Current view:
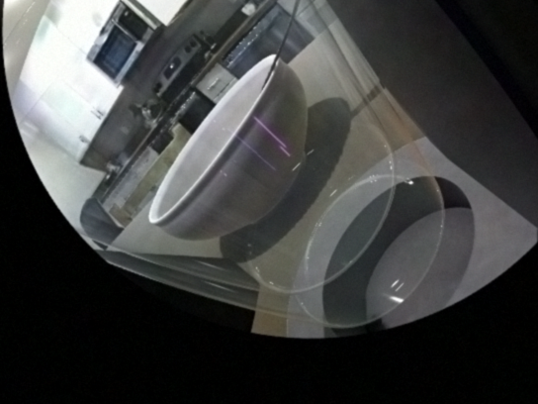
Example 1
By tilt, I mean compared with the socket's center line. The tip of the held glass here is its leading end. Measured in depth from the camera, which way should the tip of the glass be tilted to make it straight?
Toward the camera
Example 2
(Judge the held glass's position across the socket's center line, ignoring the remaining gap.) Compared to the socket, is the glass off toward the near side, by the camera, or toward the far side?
Toward the near side, 5 mm.
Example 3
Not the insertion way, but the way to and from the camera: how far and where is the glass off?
5 mm too close to the camera
